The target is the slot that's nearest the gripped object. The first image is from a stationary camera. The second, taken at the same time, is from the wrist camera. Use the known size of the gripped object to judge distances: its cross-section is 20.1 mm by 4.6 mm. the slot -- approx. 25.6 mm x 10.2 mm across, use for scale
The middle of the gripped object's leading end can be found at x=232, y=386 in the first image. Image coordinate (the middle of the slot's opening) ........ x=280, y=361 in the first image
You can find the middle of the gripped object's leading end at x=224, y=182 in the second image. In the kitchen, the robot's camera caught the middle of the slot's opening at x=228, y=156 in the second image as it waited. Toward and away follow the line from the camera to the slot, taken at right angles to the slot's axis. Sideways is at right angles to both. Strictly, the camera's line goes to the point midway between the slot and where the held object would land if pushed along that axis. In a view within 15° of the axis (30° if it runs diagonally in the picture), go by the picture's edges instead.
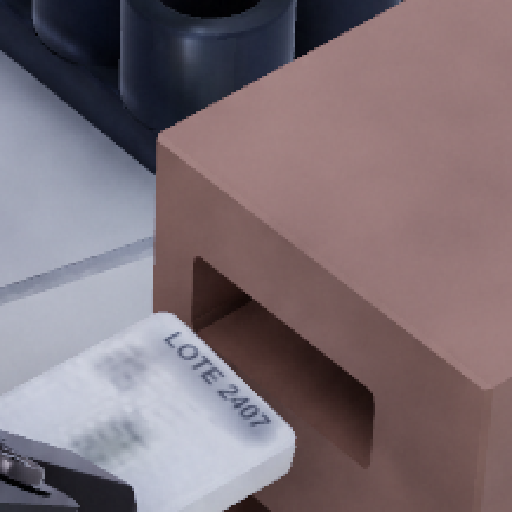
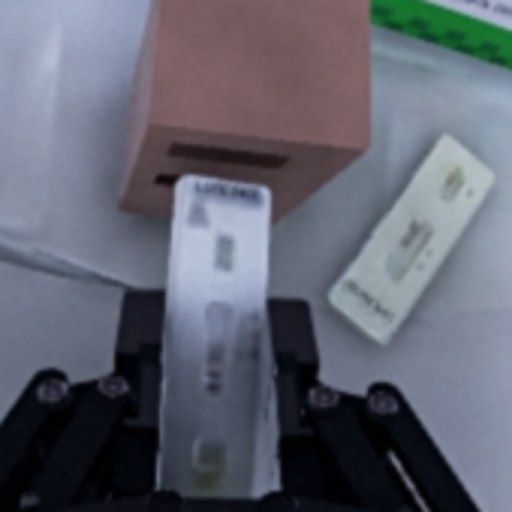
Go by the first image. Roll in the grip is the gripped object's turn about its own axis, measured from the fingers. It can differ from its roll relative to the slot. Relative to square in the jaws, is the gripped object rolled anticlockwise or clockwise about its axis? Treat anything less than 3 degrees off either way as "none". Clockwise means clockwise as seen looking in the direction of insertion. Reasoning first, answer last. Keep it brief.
Across its leading end, its midline runs from x=164, y=320 to x=301, y=453
Square in the fingers, that would run from x=163, y=340 to x=303, y=433
So it's rolled about 15° clockwise
So: Clockwise
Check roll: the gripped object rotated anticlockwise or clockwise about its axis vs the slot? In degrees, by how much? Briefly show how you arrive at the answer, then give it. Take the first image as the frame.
Across its leading end, its midline runs from x=164, y=320 to x=301, y=453
Matched to the slot, that would run from x=163, y=330 to x=303, y=443
So it's rolled about 8° clockwise
So: Clockwise, 8 degrees
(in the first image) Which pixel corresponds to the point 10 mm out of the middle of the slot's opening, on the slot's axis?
x=201, y=407
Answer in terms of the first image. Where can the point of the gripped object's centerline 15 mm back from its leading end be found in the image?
x=111, y=453
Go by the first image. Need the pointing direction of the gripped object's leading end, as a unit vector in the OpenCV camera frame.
[0.76, -0.37, 0.53]
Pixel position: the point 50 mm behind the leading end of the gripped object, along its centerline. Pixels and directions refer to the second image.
x=208, y=421
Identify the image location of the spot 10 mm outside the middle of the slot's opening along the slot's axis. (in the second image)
x=224, y=201
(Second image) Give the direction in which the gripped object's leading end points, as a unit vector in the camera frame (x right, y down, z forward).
[0.08, -0.92, 0.38]
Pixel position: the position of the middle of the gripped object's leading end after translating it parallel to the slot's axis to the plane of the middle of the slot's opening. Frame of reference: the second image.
x=226, y=156
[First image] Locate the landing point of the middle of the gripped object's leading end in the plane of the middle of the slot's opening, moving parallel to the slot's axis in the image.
x=277, y=359
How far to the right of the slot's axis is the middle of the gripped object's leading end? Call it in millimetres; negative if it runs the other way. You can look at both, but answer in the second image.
-0.4
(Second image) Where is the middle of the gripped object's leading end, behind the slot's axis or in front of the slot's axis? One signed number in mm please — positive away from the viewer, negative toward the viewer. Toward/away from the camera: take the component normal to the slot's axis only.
0.0
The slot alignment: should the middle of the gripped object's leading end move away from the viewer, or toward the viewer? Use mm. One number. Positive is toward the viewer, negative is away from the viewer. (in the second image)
0.0
